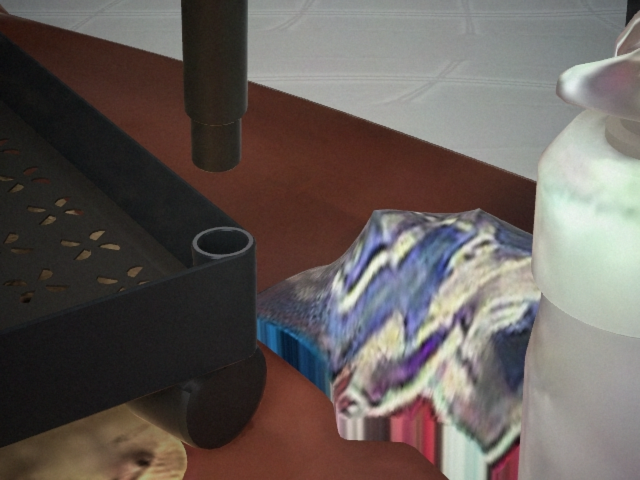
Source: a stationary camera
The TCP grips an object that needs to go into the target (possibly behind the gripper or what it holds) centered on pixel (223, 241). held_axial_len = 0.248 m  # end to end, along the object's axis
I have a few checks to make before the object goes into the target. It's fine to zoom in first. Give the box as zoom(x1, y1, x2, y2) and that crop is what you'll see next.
zoom(60, 30, 370, 340)
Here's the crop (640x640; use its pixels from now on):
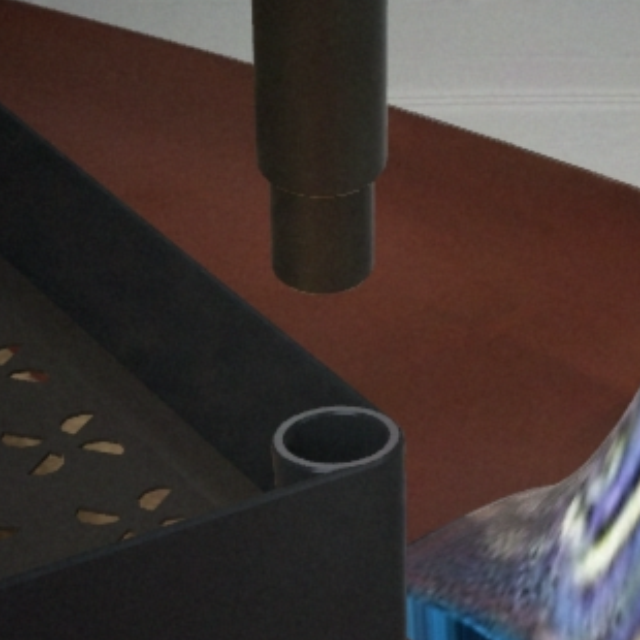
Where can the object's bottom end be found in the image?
(322, 265)
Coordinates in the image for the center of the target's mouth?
(336, 437)
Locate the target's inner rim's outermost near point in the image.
(338, 462)
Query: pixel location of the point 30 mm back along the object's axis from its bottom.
(320, 76)
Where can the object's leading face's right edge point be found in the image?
(374, 264)
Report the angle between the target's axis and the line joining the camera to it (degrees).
60.5 deg
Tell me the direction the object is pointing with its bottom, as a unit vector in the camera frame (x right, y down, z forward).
[-0.04, 0.76, 0.65]
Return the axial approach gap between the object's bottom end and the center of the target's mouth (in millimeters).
26.2 mm
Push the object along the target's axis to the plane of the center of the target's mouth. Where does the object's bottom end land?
(333, 438)
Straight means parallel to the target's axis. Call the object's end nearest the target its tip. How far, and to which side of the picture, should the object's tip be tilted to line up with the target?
2.4° to the right
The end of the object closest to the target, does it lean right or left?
It leans left.
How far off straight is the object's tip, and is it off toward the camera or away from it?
11.4°, away from the camera
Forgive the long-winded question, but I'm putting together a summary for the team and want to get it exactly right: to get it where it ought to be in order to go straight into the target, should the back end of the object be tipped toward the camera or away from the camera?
Away
